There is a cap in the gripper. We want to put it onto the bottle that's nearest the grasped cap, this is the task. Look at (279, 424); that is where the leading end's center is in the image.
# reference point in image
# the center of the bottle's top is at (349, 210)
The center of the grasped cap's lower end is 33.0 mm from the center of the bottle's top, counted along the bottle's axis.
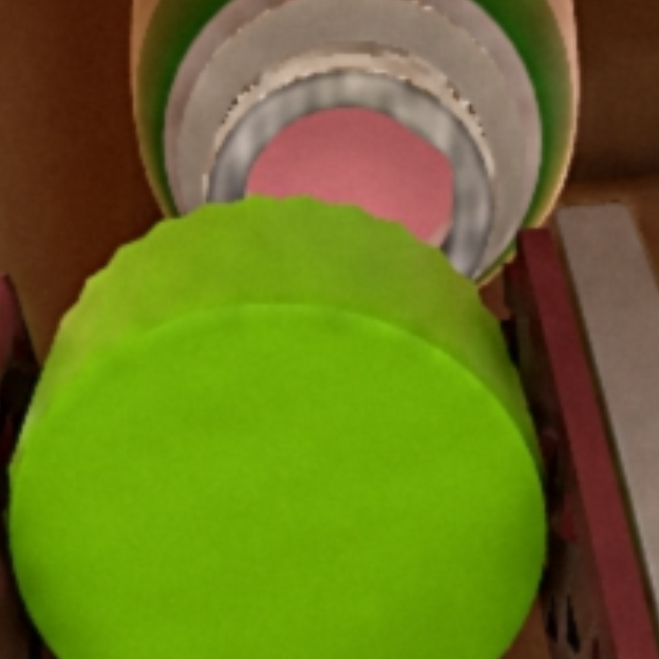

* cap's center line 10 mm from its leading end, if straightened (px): (269, 500)
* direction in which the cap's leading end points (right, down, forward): [-0.01, -0.29, 0.96]
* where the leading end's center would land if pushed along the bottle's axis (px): (303, 255)

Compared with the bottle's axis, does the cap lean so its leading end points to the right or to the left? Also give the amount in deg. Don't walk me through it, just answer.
3° left
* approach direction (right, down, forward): [0.05, -0.30, 0.95]

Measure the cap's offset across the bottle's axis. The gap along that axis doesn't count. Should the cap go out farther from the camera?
No

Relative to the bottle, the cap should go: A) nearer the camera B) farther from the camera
A
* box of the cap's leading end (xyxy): [42, 194, 519, 620]
